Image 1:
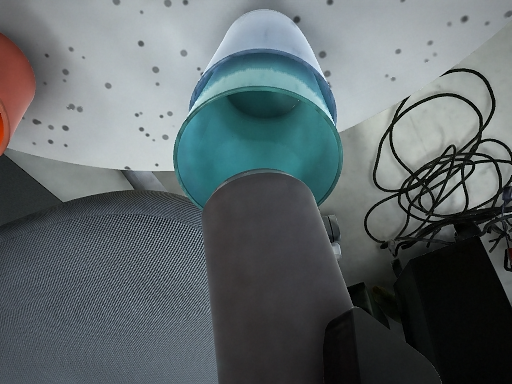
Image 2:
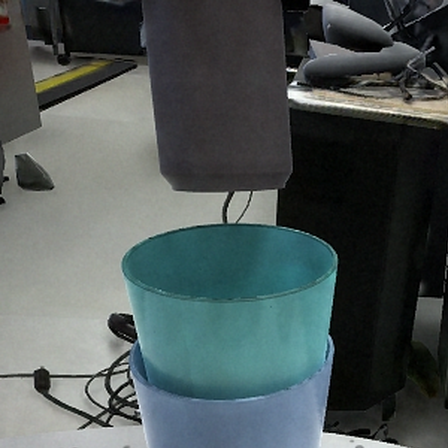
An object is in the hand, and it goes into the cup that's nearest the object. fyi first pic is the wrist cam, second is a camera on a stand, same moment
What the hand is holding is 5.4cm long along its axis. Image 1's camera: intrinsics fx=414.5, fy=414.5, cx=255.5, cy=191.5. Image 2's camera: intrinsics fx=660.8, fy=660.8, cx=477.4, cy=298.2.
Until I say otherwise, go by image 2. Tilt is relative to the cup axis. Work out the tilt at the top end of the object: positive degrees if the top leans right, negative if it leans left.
-2°
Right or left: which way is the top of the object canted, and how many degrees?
Left, 2 degrees
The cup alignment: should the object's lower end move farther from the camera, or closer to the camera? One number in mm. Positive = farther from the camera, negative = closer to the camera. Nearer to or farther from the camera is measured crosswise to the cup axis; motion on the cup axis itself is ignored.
0
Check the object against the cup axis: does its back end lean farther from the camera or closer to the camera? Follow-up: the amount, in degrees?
14° farther
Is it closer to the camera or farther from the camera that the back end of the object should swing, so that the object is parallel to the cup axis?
Closer
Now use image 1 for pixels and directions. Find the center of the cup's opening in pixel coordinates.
(257, 165)
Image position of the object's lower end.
(256, 202)
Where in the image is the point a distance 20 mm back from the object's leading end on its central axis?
(271, 271)
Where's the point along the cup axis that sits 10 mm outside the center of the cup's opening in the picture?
(257, 187)
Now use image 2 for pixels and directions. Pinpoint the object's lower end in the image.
(230, 188)
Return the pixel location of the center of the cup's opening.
(235, 257)
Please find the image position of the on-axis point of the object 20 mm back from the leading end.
(222, 96)
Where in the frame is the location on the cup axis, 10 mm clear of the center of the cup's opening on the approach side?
(233, 217)
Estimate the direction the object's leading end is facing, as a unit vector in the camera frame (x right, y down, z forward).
[0.00, 0.97, 0.23]
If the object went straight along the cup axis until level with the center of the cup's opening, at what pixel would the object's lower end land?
(233, 258)
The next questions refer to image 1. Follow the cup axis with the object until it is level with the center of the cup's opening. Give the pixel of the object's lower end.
(257, 164)
